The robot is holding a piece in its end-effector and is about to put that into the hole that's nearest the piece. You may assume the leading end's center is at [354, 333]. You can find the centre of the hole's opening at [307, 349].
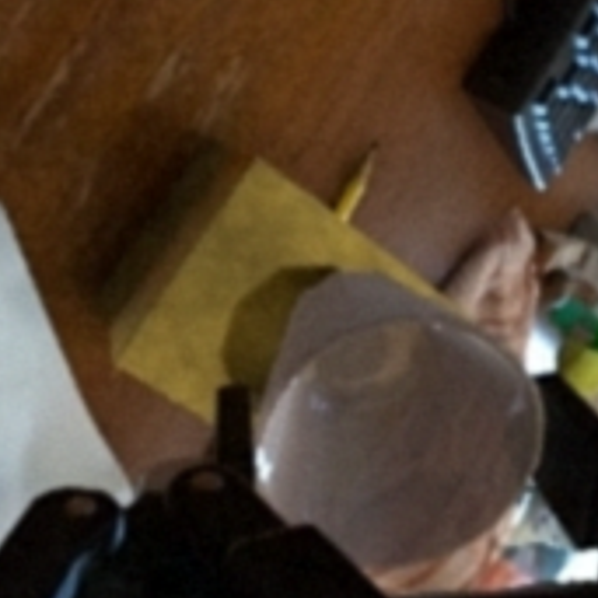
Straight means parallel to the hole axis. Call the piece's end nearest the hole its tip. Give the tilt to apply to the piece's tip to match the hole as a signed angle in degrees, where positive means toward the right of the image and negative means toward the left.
-8°
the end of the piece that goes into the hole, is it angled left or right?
right
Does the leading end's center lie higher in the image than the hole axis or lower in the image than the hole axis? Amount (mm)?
8.5 mm higher
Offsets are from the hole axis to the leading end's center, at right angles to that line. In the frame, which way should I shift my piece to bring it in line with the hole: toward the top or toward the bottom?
bottom
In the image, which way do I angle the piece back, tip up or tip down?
Tip down
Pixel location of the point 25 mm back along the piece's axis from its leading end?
[372, 378]
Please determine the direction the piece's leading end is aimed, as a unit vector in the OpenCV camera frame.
[-0.03, -0.42, 0.91]
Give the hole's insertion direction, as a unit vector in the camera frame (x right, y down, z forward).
[-0.16, -0.26, 0.95]
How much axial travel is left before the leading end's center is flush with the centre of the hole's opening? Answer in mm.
Hard to tell from this far: probably 0 to 20 mm. A closer look would settle it.
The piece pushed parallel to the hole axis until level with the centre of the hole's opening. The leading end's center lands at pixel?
[336, 317]
